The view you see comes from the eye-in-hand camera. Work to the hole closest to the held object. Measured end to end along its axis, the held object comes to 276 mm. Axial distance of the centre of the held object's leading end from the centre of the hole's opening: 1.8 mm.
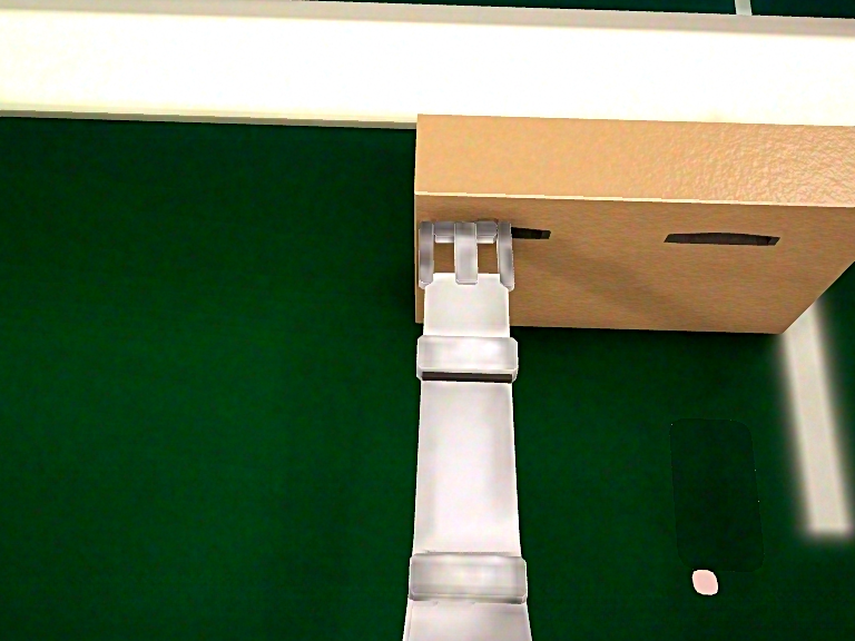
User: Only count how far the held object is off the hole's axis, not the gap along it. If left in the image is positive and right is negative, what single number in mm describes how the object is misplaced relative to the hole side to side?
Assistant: +6.6 mm

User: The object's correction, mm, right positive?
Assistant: 6.6 mm

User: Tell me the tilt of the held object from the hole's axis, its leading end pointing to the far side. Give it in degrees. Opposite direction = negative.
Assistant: 10

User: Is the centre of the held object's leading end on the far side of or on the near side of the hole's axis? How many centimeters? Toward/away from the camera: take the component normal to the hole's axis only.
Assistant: 0.84 cm to the near side

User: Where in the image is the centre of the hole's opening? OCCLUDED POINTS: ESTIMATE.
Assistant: [494, 232]

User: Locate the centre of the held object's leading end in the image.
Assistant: [465, 221]

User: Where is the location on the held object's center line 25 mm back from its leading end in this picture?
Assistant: [463, 313]

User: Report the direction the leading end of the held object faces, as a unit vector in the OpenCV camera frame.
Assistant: [0.04, -0.84, 0.55]

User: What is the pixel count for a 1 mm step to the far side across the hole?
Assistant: 2.1

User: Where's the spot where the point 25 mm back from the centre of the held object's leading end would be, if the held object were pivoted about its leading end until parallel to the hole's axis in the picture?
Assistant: [464, 323]

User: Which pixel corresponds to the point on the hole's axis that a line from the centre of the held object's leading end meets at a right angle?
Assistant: [494, 238]

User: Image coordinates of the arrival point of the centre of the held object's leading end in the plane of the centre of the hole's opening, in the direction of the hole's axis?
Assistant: [465, 214]

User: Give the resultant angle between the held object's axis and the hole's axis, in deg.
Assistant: 10
